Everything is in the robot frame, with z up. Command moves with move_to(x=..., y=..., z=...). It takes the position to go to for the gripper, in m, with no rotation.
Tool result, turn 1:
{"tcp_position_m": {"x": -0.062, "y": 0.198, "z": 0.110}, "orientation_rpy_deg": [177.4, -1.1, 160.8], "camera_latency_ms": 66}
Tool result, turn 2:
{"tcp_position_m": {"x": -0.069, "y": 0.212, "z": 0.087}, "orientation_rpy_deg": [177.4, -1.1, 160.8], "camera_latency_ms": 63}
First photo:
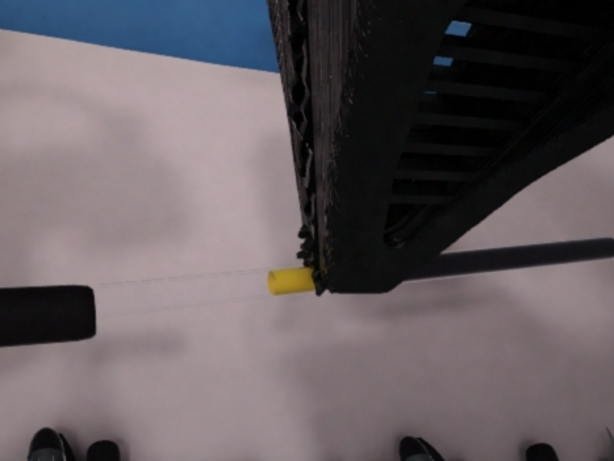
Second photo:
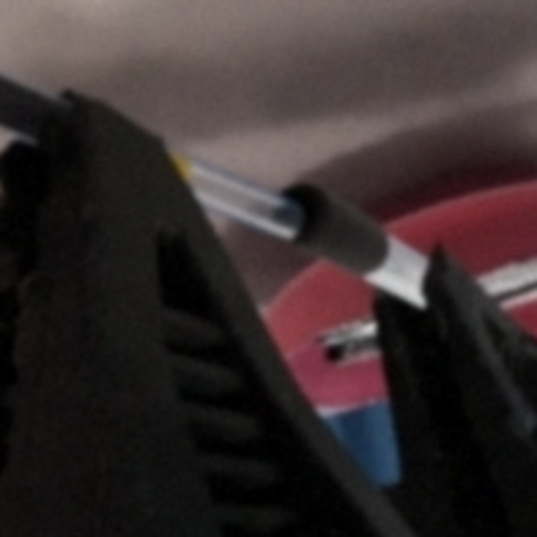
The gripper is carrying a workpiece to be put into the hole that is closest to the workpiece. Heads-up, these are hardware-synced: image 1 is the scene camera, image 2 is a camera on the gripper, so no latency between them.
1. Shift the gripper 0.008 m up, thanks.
move_to(x=-0.069, y=0.212, z=0.095)
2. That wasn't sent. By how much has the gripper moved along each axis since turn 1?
{"x": -0.007, "y": 0.014, "z": -0.023}
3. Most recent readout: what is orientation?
[177.4, -1.1, 160.8]
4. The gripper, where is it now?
{"x": -0.069, "y": 0.212, "z": 0.087}
